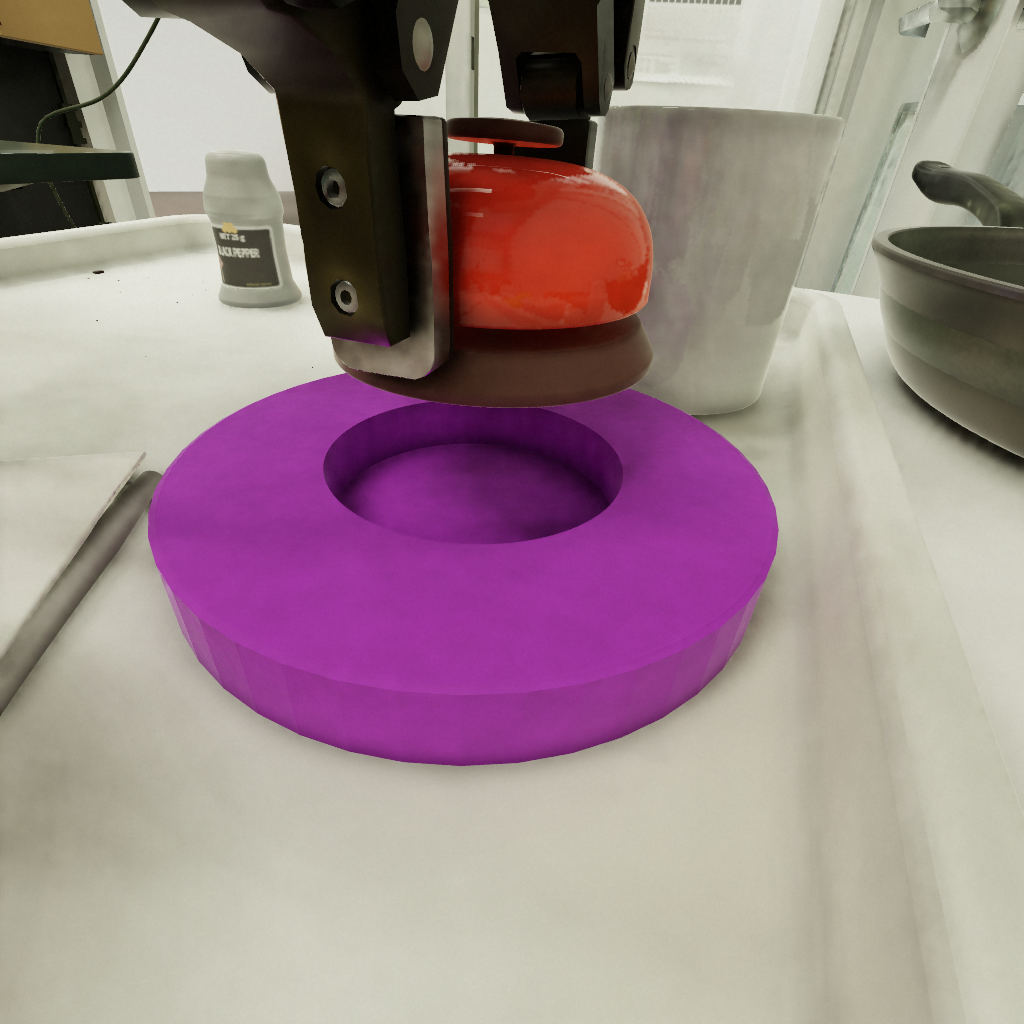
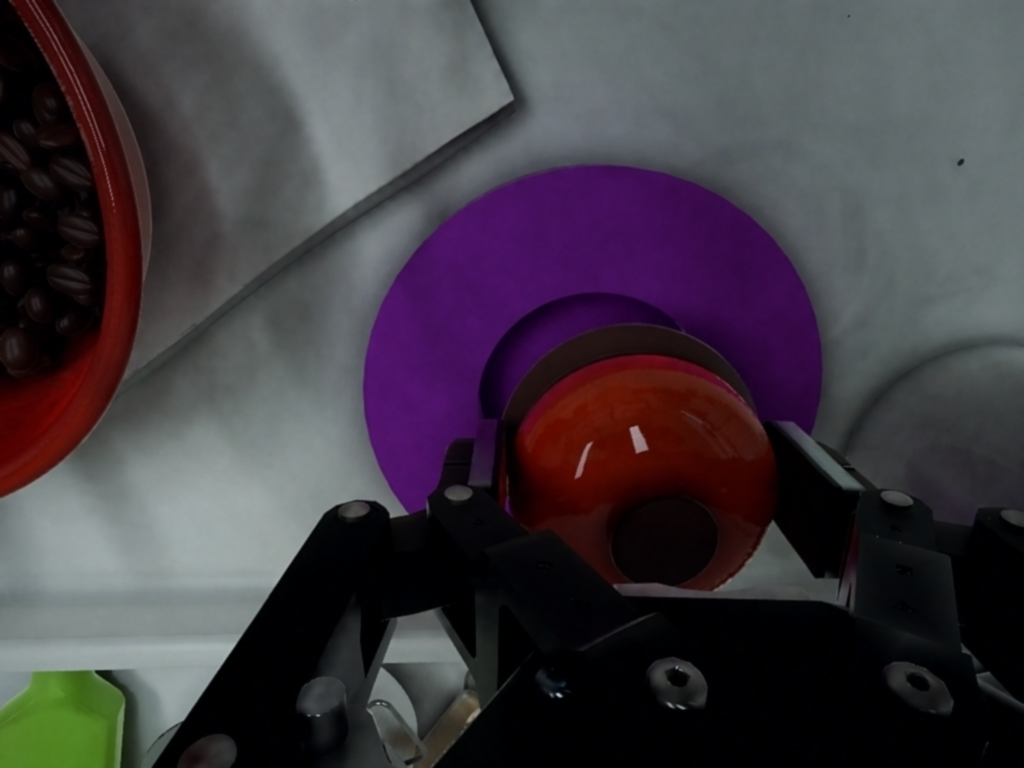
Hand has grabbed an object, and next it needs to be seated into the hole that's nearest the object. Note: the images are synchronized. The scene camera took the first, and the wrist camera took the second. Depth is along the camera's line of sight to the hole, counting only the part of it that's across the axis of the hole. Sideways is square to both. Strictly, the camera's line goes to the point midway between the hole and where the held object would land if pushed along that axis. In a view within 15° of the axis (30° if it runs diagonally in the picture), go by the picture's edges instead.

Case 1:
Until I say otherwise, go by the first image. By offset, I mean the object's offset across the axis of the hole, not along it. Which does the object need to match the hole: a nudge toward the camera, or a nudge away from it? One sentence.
It needs a nudge toward the camera.
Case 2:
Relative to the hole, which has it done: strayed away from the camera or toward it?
away
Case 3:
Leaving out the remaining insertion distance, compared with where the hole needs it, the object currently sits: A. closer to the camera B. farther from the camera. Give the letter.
B
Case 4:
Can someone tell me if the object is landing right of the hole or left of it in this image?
It's landing right of it.
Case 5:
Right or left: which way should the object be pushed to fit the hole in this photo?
It should be pushed to the left.
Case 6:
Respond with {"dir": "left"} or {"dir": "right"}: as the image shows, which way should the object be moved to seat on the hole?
{"dir": "left"}
